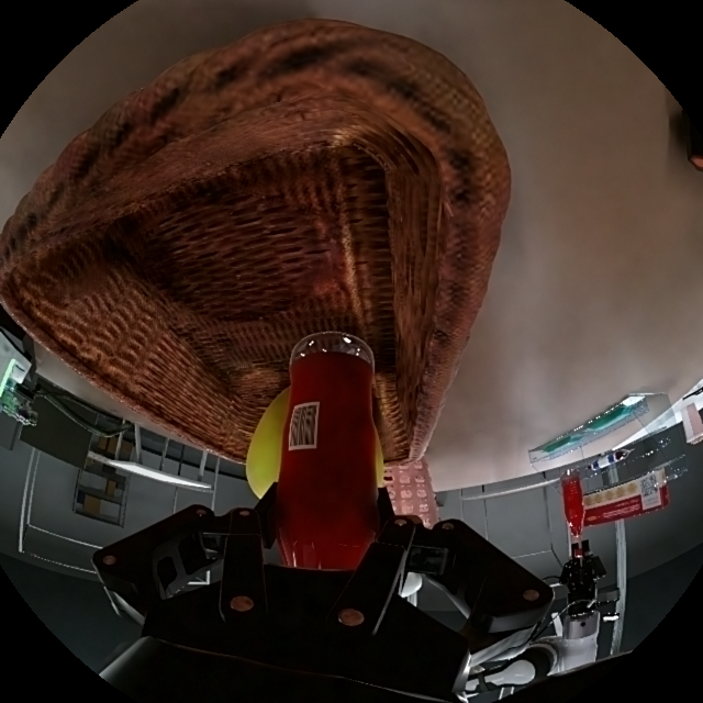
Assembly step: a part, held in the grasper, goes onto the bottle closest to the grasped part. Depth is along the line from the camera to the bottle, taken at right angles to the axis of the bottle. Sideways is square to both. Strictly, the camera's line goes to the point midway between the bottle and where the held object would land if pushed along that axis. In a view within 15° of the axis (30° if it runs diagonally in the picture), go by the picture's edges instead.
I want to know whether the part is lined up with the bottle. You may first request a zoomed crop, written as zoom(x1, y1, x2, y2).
zoom(530, 490, 640, 600)
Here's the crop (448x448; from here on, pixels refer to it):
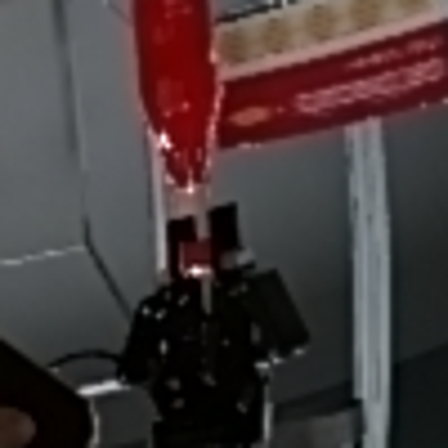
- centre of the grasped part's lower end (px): (202, 240)
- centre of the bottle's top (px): (190, 212)
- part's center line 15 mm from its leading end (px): (202, 264)
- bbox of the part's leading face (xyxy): [180, 235, 225, 244]
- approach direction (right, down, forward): [0.01, -0.84, 0.55]
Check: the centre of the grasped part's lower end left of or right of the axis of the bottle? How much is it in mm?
Can't tell exactly from this view: probably between 5.0 mm right and 17.0 mm right. A closer look or another angle would help.
